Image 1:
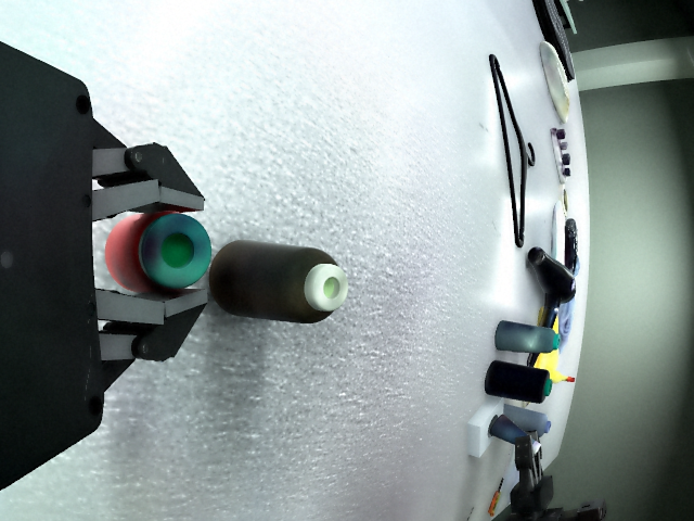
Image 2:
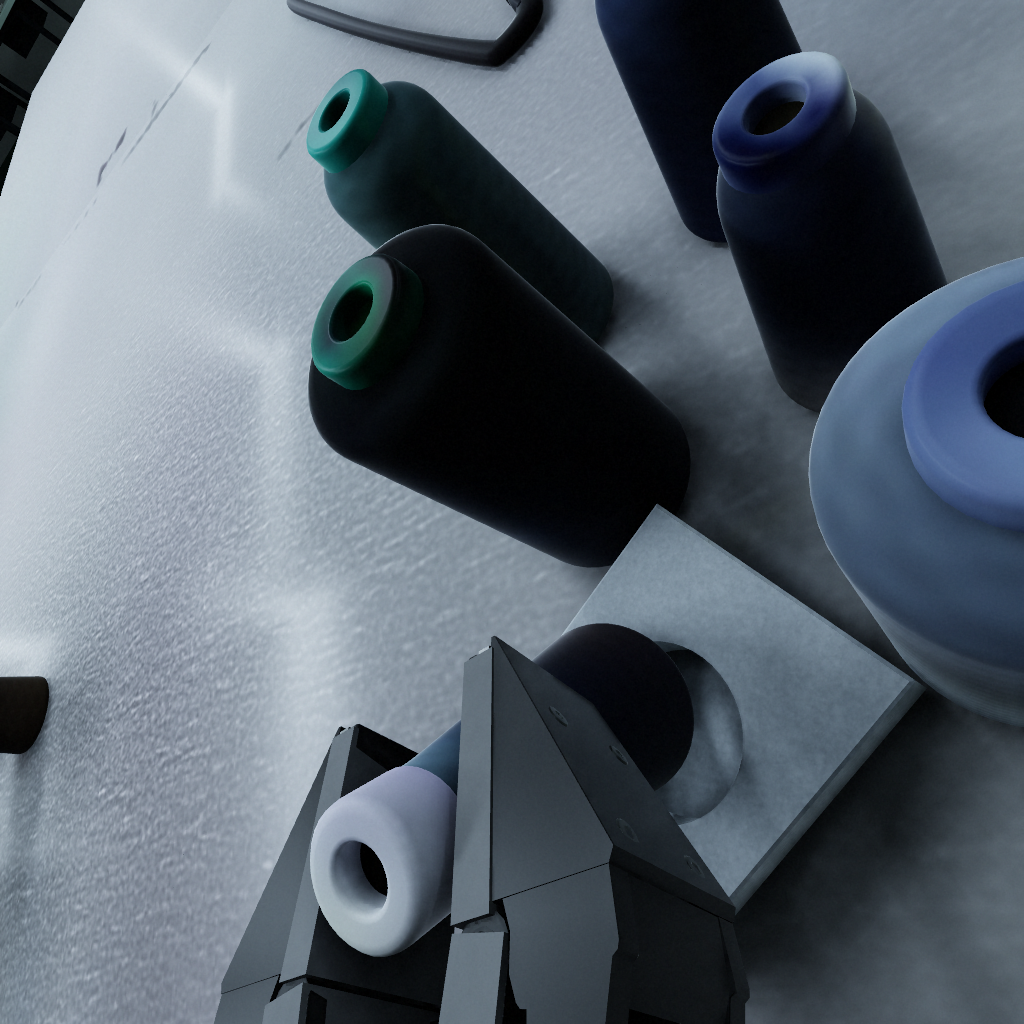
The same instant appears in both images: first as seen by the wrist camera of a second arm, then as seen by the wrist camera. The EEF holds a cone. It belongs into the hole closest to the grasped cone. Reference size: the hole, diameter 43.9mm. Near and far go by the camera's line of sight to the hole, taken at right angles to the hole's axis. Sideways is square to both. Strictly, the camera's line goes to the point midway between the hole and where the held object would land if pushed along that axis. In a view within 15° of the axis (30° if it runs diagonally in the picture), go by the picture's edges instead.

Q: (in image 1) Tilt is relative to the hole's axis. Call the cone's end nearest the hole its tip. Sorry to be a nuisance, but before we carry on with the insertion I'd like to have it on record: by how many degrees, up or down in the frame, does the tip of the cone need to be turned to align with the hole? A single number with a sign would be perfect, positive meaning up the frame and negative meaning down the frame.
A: -16°
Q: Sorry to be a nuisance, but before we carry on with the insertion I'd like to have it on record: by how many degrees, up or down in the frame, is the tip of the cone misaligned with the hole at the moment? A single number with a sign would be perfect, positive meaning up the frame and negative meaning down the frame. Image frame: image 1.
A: +16°
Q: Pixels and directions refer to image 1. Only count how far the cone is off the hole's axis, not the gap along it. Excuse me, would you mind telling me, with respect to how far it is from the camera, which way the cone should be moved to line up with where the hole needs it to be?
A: Farther from the camera
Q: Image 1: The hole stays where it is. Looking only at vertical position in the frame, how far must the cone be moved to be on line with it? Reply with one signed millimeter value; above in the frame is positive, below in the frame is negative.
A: -5.9 mm
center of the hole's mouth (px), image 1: [493, 426]
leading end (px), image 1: [496, 423]
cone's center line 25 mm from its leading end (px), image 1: [507, 430]
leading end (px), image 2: [611, 706]
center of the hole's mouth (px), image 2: [654, 729]
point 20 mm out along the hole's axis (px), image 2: [618, 727]
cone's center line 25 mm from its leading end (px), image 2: [571, 733]
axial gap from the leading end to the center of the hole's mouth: 7.1 mm
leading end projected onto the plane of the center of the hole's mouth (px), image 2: [624, 707]
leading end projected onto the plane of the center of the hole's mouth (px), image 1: [492, 422]
